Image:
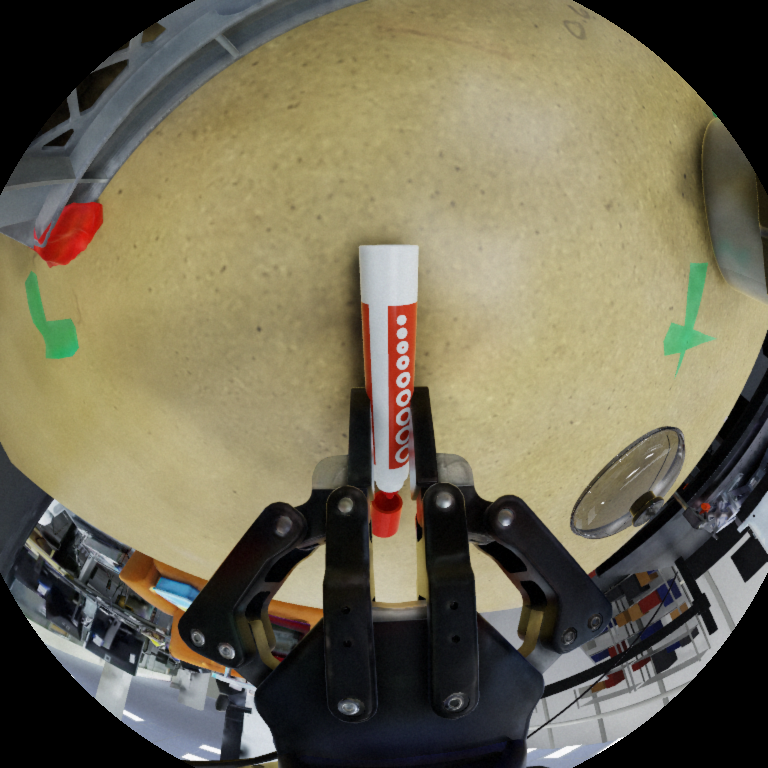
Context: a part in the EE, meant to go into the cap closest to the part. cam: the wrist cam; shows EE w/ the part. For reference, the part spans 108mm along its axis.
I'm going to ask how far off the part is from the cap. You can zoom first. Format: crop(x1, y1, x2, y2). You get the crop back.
crop(320, 440, 450, 570)
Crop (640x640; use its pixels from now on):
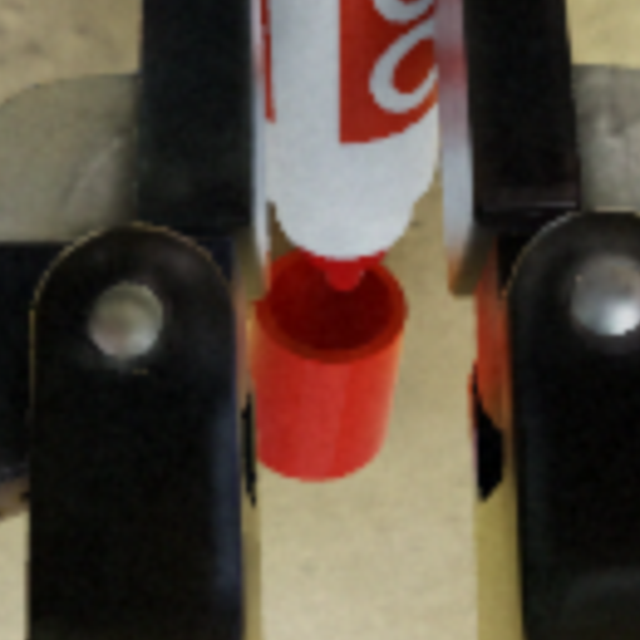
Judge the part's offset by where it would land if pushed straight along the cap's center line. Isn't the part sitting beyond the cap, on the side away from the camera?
No
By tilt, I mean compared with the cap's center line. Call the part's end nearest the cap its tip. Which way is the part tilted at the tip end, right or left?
Right
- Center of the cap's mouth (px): (330, 301)
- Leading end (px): (343, 278)
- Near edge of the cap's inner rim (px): (322, 351)
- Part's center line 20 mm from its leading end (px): (343, 131)
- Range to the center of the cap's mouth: 15.7 cm
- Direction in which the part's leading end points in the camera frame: [0.01, 0.89, 0.47]
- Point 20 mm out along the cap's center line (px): (350, 176)
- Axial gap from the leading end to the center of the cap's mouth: 13 mm
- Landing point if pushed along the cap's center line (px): (331, 354)
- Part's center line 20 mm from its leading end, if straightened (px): (367, 136)
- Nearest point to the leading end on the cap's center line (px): (342, 224)
